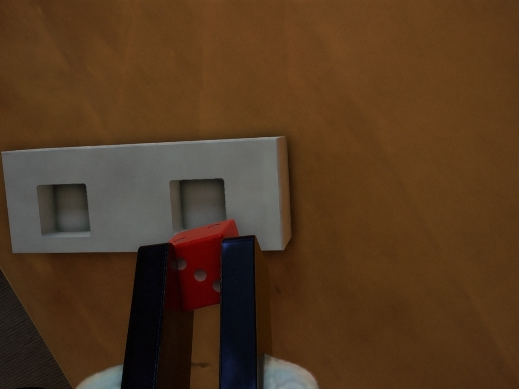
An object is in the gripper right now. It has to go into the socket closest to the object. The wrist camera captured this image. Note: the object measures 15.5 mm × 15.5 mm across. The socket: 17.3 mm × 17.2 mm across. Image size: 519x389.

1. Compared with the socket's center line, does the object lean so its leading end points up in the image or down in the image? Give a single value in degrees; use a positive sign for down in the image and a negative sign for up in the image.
-3
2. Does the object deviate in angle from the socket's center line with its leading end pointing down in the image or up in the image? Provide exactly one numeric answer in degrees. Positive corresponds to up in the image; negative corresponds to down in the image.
+3
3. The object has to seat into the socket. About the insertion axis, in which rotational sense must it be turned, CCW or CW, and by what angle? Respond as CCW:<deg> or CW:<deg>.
CW:13
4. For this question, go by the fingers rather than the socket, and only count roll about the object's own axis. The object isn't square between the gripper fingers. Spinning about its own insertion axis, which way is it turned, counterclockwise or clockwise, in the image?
counterclockwise
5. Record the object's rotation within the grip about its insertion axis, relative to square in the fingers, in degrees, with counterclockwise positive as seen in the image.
+9°
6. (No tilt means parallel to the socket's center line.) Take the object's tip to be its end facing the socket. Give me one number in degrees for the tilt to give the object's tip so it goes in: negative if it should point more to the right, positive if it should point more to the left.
-3°
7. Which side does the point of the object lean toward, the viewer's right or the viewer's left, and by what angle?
The viewer's left, 3°
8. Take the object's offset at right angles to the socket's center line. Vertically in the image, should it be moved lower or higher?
Higher
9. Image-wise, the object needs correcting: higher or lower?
Higher
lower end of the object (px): [214, 254]
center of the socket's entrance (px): [198, 207]
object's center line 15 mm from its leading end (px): [199, 274]
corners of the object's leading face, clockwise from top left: [175, 232], [234, 217], [252, 276], [194, 290]
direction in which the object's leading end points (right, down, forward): [0.13, -0.18, 0.98]
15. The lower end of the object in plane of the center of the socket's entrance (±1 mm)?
no
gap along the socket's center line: 29.1 mm
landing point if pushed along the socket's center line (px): [239, 231]
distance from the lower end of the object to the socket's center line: 14.6 mm
